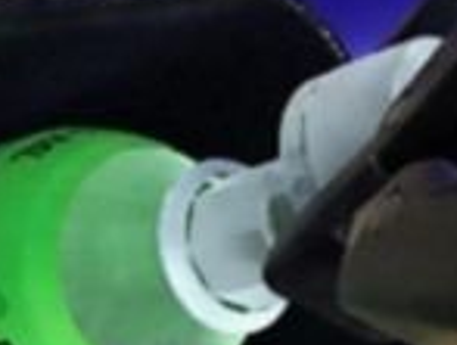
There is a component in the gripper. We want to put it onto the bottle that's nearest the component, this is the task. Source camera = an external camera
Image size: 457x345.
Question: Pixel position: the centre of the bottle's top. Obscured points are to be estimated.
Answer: (311, 222)
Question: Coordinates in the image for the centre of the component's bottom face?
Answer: (350, 172)
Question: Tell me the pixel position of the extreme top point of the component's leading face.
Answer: (320, 78)
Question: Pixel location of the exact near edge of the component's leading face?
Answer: (283, 190)
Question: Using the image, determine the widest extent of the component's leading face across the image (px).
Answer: 197 px
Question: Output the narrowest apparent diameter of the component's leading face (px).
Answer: 123 px
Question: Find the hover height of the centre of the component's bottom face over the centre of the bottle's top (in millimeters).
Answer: 18.1 mm
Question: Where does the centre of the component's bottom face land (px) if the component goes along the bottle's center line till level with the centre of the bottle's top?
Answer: (264, 199)
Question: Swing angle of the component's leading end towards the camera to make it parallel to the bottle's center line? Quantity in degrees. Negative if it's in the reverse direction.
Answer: +1
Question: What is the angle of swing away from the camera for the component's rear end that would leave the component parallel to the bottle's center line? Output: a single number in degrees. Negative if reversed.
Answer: +1
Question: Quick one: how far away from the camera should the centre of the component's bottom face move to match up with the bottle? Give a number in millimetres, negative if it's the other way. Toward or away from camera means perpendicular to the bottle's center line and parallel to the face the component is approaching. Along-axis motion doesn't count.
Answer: +9.2
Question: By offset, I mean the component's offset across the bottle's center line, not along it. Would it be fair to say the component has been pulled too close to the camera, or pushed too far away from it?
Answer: pulled
